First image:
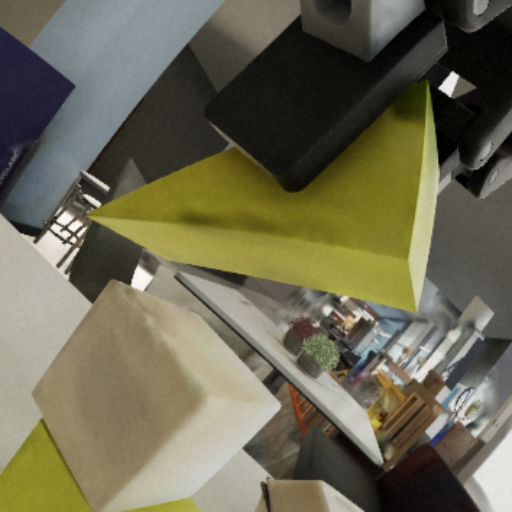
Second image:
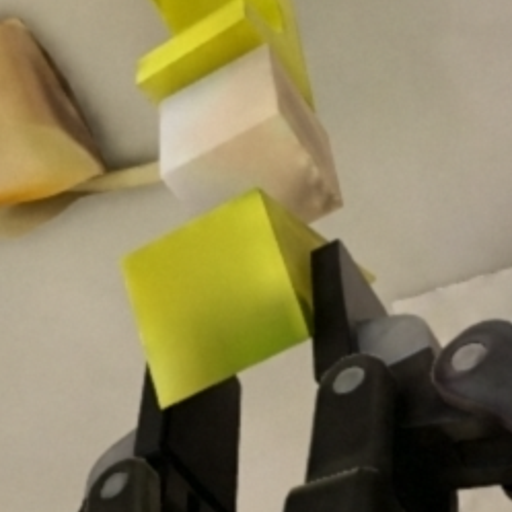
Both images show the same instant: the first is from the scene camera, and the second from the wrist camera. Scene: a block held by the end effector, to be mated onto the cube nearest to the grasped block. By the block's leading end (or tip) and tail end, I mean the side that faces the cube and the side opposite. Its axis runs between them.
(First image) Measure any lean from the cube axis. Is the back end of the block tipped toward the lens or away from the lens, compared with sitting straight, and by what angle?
Away from the lens, 15°
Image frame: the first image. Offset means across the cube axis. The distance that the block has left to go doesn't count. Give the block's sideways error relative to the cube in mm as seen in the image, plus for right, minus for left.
-3 mm
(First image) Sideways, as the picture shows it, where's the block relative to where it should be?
Too far left
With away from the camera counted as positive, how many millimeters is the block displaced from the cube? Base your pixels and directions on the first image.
6 mm
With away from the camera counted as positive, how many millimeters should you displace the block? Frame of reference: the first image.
-6 mm
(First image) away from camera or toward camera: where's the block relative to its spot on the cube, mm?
away from camera, 6 mm
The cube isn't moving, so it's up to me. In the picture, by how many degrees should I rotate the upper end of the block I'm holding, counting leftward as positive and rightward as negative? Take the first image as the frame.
-22°
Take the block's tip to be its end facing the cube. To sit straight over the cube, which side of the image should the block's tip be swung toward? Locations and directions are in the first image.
Left
